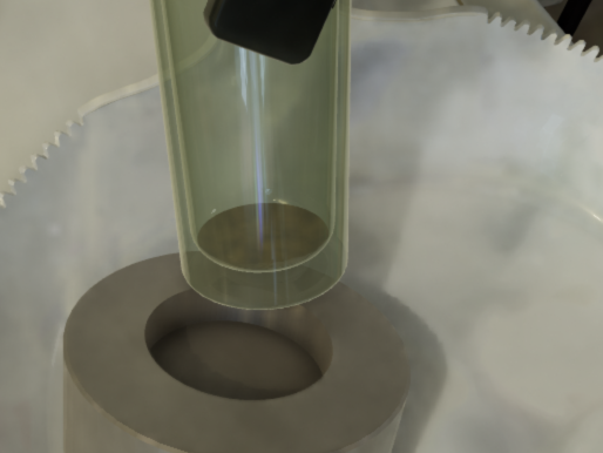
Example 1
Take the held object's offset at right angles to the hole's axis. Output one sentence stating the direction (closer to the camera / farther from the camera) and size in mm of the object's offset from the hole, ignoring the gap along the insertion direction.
The object is 27 mm farther from the camera.
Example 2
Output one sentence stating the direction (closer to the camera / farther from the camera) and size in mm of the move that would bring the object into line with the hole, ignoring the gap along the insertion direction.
Move it 27 mm closer to the camera.
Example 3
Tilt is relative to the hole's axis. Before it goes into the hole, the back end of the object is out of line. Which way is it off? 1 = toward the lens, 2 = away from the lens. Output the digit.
1
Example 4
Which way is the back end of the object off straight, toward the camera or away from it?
Toward the camera, by 3°.
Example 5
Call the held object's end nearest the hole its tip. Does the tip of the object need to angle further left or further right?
Further left
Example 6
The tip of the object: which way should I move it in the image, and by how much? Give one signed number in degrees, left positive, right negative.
10°
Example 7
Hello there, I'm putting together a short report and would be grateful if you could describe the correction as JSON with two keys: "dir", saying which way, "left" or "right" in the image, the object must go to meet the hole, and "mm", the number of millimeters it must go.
{"dir": "left", "mm": 4}
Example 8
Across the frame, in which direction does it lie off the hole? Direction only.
right
